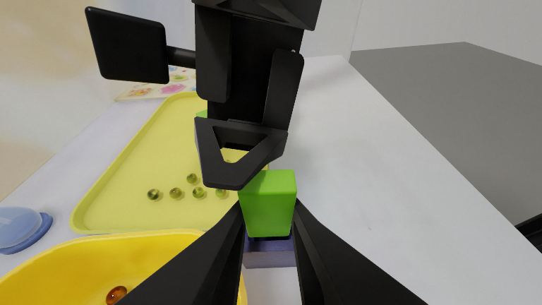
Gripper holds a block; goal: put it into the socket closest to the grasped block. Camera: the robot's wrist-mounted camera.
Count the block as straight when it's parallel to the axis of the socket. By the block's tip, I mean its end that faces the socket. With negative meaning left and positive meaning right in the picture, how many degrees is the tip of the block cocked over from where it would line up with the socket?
-2.9°
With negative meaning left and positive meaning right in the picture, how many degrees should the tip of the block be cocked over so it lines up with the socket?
2.9°
